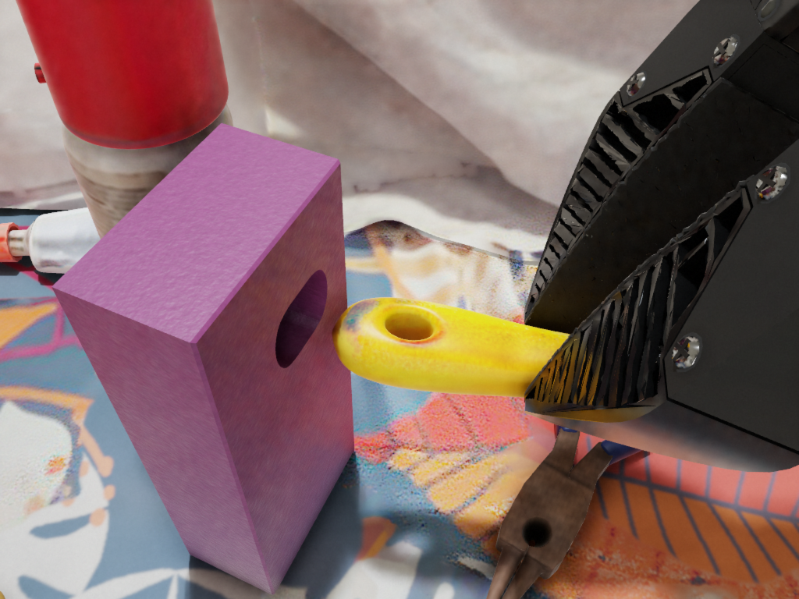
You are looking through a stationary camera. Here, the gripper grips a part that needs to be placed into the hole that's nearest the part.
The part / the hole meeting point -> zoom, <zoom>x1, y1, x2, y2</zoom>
<zoom>240, 180, 610, 550</zoom>
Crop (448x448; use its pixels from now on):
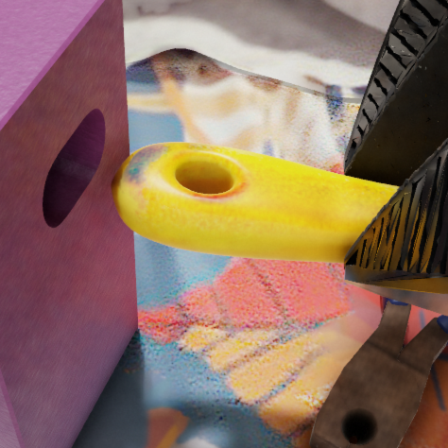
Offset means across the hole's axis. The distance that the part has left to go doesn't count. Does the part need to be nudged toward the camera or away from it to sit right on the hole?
Toward it
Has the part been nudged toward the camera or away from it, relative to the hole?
Away from it
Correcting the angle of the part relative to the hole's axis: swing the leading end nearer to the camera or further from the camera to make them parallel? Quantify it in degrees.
14° further
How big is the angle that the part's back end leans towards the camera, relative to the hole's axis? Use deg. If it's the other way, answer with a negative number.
-14
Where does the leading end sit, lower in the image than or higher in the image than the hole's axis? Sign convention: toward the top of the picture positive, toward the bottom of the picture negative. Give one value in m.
-0.0004
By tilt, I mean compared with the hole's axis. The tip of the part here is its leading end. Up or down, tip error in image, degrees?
Down 12°
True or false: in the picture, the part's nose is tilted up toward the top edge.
False
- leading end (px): (110, 183)
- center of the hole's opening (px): (75, 168)
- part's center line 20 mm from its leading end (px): (222, 200)
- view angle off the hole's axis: 69°
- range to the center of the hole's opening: 14.4 cm
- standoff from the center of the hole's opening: 0.0020 m
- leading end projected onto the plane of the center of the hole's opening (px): (100, 180)
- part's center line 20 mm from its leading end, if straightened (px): (214, 222)
